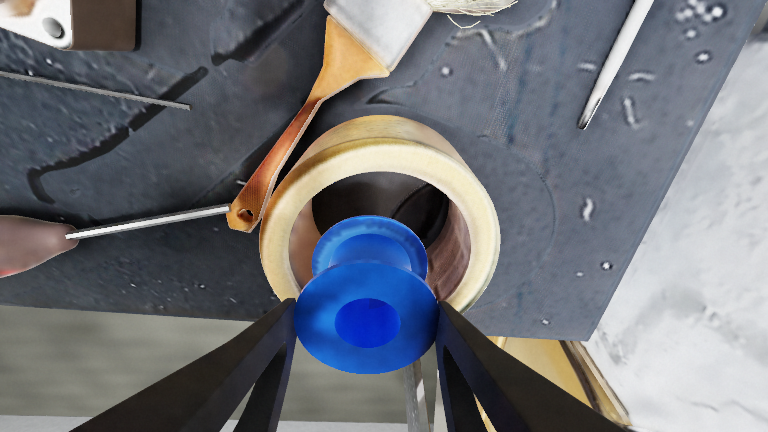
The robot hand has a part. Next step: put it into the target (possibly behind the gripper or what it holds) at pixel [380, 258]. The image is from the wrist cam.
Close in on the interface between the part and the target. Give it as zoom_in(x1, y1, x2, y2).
zoom_in(170, 70, 500, 400)
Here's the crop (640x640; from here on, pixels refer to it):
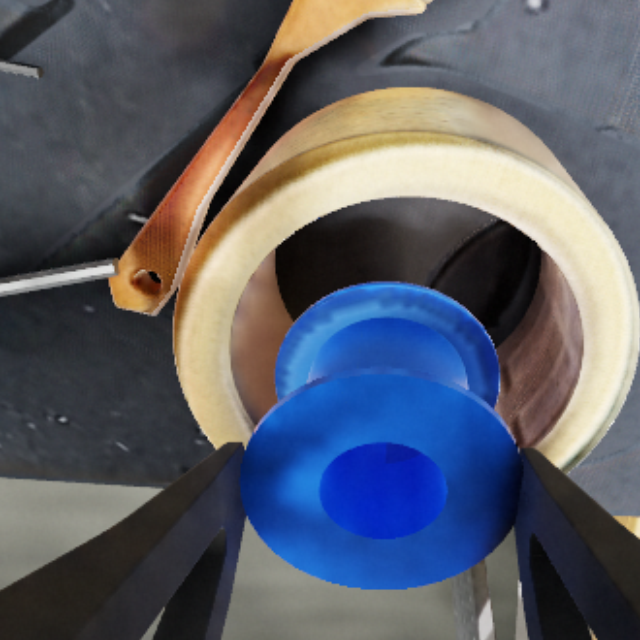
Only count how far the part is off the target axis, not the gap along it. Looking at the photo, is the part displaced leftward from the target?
Yes
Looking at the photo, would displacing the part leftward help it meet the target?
No
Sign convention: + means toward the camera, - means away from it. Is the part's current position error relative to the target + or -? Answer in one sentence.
The error is -.
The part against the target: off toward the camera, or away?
away
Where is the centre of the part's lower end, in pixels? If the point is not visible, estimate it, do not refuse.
x=388, y=380
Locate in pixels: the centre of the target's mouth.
x=407, y=366
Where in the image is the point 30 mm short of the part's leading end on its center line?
x=384, y=476
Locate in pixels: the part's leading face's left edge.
x=275, y=378
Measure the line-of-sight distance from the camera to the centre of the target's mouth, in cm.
14.1 cm
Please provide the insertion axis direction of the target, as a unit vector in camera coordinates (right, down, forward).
[0.00, -0.45, 0.89]
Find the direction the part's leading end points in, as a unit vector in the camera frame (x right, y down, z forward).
[-0.02, -0.44, 0.90]
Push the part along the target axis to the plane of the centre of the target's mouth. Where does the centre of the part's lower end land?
x=388, y=378
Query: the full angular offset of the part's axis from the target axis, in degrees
1°
